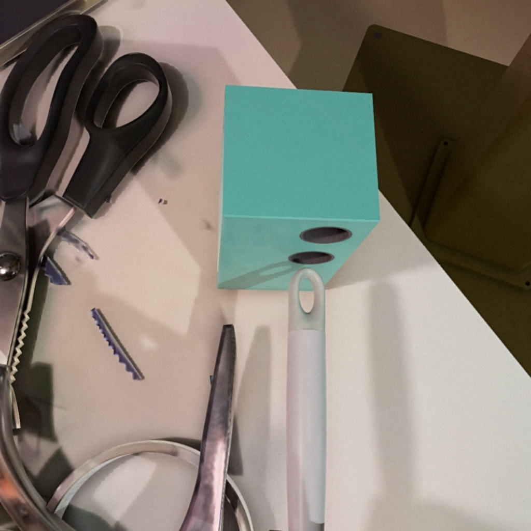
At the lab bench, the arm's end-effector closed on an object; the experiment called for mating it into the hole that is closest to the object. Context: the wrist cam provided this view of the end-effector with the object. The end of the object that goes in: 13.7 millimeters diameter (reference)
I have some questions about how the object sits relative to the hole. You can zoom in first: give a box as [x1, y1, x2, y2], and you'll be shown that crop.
[210, 200, 420, 410]
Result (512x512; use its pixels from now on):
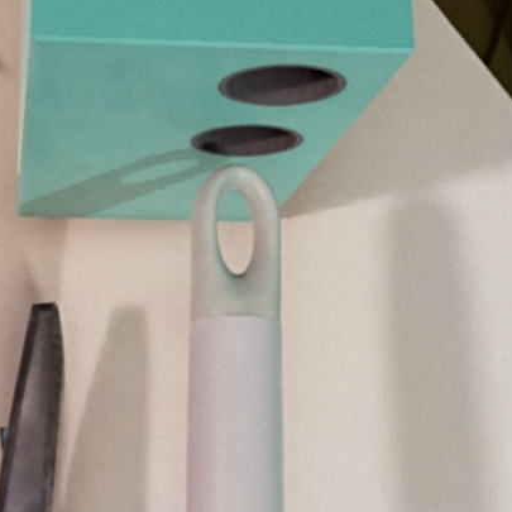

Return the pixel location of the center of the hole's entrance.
(246, 141)

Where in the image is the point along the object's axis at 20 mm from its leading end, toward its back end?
(235, 293)

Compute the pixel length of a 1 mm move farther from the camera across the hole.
1.9

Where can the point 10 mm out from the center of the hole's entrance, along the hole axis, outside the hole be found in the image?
(248, 204)

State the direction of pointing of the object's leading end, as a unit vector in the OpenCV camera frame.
[0.02, -0.94, 0.33]

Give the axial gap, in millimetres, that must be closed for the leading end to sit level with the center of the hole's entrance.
4 mm

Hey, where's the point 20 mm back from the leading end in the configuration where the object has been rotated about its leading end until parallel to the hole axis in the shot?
(238, 295)

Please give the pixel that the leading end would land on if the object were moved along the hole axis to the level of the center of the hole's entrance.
(234, 142)

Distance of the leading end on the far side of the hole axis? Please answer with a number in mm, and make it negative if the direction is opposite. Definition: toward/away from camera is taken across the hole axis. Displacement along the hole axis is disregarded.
0

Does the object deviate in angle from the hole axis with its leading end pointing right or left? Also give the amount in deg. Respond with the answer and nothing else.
1° right

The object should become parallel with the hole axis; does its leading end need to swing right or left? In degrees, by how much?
1° left

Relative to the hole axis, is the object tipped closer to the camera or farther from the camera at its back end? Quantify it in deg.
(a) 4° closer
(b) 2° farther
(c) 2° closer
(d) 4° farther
a

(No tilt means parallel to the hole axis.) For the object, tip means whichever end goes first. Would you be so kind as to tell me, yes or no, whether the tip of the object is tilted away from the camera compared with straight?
Yes
